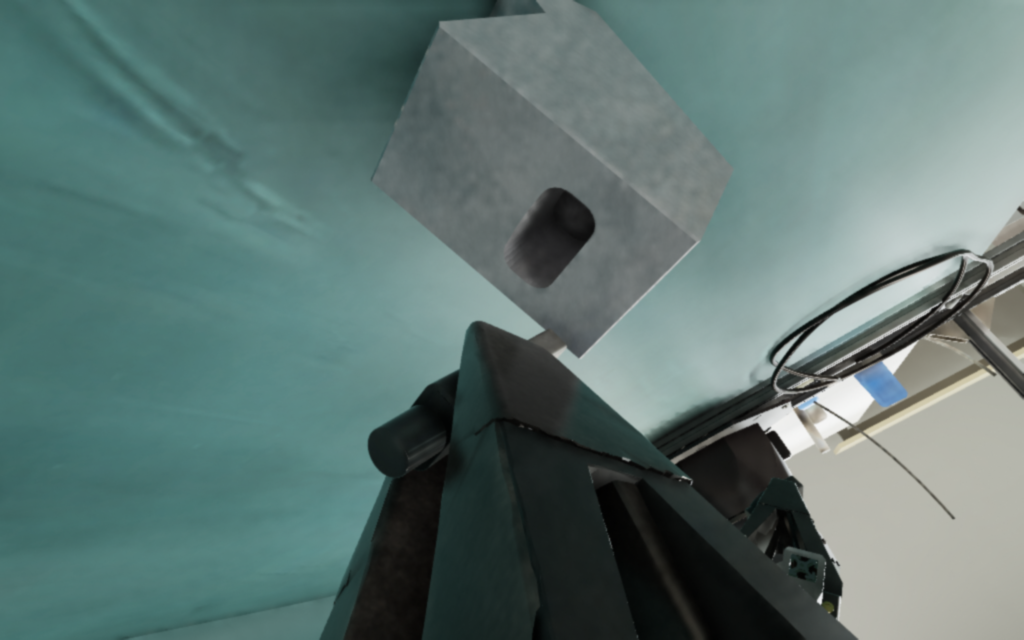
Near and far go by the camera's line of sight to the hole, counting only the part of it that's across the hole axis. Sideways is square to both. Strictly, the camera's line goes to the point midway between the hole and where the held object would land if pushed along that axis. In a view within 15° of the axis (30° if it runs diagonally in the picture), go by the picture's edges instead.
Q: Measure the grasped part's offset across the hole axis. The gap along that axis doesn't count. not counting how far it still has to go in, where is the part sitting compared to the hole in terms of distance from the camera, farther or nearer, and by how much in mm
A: farther, 16.9 mm
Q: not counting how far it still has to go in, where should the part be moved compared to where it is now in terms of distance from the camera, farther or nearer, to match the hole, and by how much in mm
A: nearer, 16.9 mm
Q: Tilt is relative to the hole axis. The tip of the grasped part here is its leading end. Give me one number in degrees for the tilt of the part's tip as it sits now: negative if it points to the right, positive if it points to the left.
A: -12°
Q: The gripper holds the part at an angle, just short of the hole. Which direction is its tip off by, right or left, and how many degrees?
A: Right, 12 degrees
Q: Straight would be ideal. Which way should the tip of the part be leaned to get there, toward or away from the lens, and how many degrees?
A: Toward the lens, 6°
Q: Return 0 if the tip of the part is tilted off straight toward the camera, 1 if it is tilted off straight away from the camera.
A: 1
